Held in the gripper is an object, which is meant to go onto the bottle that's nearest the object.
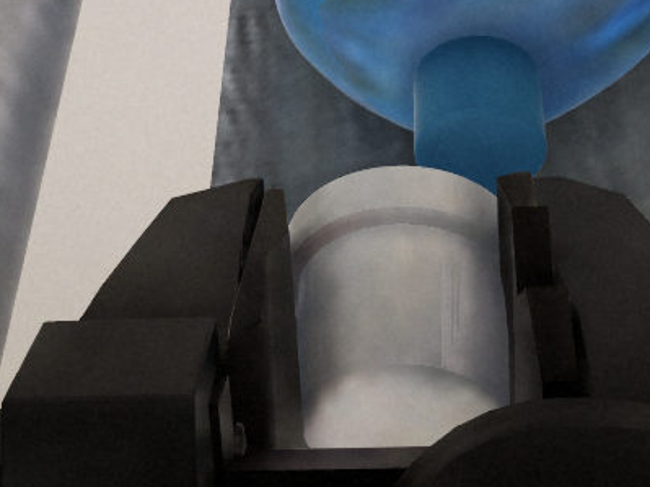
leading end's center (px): (402,246)
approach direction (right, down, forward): [0.05, -0.69, 0.73]
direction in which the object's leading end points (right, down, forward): [0.05, -0.63, 0.77]
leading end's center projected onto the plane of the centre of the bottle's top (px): (402,139)
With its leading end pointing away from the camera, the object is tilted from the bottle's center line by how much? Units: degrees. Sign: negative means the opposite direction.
3.9
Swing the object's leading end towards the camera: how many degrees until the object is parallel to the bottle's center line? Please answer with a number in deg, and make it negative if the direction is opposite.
3.9
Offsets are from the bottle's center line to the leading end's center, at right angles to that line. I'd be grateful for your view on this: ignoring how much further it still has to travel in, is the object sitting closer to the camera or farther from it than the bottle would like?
closer
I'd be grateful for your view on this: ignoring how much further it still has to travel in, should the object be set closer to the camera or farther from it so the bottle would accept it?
farther
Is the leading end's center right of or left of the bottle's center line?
left
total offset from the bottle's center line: 10 mm
